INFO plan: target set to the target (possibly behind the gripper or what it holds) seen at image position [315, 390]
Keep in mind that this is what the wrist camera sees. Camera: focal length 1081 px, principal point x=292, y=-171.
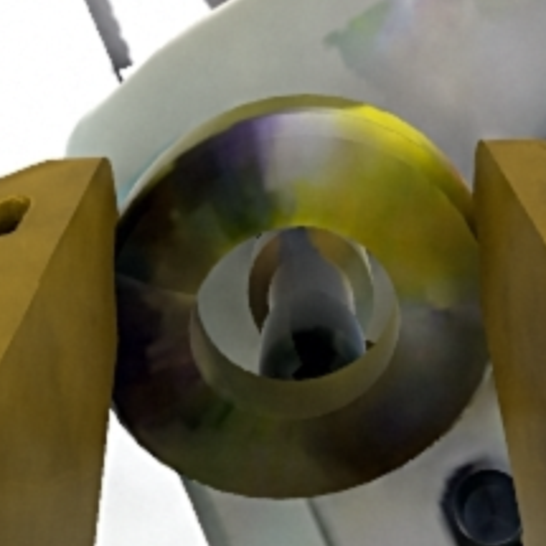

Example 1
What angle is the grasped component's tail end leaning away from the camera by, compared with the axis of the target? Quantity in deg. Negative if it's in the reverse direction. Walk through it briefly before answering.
If it were straight, the grasped component would be seen about 21° from end-on
It's seen about 32° from end-on
Its tail end leans 32 - 21 = 11° farther from the camera, so its leading end points closer to the camera
Answer: 11
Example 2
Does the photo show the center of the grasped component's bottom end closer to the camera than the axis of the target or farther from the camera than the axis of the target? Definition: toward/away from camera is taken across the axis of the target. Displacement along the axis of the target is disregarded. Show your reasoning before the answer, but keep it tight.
Leading end at x=291, y=286, target at x=315, y=390
Gap along the axis ≈ 10.5 mm
Pushed straight on, it lands at x=291, y=245
Its miss has a component of 145.9 px closer to the camera
Scale that way ≈ 10.27 px/mm
Offset = 145.9 / 10.27 = 14.2 mm
Answer: Closer
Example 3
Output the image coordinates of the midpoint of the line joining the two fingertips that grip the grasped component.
x=295, y=198
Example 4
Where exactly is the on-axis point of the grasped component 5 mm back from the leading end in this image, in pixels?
x=291, y=320
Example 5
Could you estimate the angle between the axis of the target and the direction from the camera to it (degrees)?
25
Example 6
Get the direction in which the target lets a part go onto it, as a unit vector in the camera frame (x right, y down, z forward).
[0.00, 0.04, 1.00]
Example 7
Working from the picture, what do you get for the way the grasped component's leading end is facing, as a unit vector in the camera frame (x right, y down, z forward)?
[-0.01, -0.16, 0.99]
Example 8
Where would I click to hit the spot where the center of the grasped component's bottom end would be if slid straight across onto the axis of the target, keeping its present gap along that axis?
x=317, y=448
